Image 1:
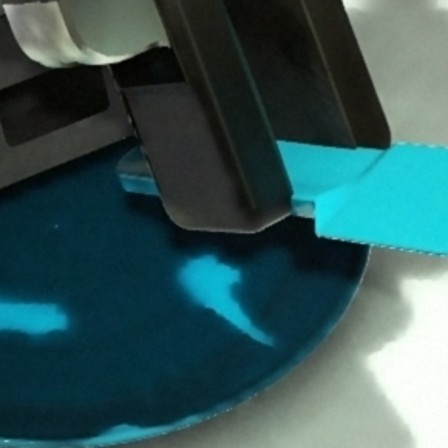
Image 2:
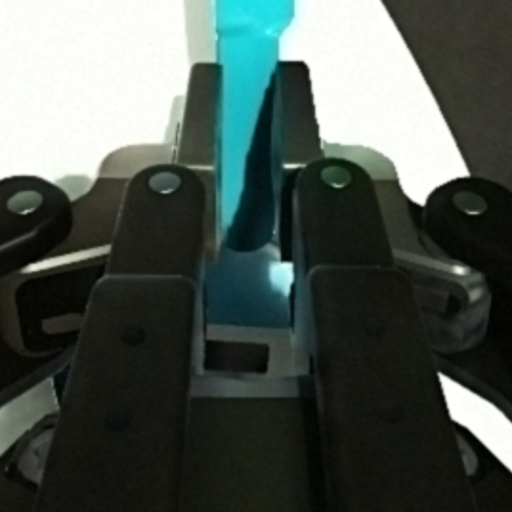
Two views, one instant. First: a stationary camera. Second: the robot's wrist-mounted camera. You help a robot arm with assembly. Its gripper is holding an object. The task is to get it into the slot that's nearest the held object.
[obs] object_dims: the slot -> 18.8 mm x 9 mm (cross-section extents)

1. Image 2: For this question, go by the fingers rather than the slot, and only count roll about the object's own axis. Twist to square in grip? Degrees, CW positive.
+6°
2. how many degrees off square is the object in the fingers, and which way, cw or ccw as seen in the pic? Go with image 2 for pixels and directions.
6° ccw
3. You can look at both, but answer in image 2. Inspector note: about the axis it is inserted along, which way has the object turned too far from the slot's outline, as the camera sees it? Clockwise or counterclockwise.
counterclockwise
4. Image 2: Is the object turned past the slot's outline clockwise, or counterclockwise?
counterclockwise
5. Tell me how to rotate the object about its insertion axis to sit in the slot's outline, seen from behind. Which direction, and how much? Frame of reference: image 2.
Clockwise, 11 degrees
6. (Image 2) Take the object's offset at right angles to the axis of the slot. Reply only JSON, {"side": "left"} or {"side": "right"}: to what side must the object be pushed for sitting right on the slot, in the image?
{"side": "left"}
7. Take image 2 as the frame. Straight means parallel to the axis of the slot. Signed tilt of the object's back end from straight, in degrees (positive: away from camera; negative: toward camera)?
-2°
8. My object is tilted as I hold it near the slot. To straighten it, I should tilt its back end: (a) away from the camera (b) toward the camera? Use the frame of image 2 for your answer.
a
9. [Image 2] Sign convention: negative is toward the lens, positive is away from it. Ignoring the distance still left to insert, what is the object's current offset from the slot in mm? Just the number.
4.6
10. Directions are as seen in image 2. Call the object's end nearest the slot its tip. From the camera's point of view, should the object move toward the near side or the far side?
Toward the near side.
